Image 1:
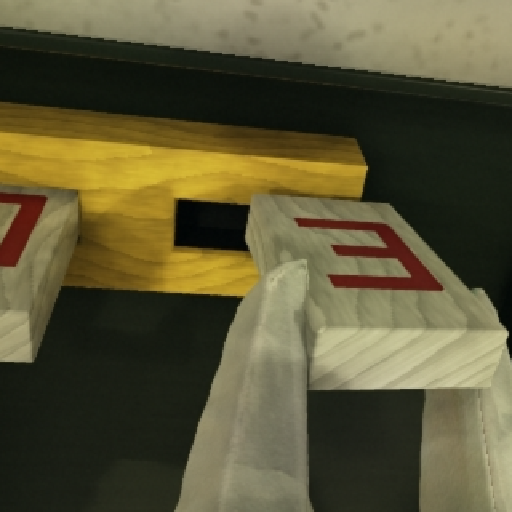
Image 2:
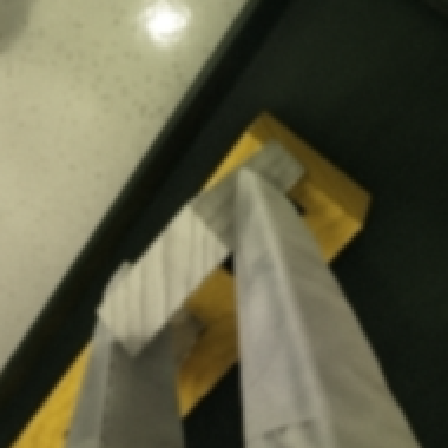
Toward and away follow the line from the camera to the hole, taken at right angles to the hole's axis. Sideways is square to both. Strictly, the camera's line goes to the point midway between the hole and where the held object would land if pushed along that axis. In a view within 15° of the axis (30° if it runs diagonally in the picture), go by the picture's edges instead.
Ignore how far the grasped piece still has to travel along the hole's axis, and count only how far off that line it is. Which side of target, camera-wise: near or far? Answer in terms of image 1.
Near.
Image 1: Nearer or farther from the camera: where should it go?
farther
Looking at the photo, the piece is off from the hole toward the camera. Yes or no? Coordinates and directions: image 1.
Yes
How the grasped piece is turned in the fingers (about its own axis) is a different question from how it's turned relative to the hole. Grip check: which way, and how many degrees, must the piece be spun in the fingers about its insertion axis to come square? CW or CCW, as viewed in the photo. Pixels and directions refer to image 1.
CW 12°
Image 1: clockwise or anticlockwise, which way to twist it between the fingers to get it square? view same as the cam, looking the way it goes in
clockwise
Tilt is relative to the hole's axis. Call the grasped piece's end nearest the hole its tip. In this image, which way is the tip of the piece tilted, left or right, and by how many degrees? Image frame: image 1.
Left, 9 degrees
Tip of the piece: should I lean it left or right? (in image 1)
Right.
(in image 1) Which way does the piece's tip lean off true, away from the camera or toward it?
Away
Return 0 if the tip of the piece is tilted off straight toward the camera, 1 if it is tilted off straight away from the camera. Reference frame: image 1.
1
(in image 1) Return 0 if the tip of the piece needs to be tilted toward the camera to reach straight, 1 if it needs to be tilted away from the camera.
0
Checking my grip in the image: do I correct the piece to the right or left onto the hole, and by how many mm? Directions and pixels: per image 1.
Left, 16.8 mm
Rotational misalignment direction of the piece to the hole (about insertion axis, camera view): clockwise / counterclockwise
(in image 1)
clockwise
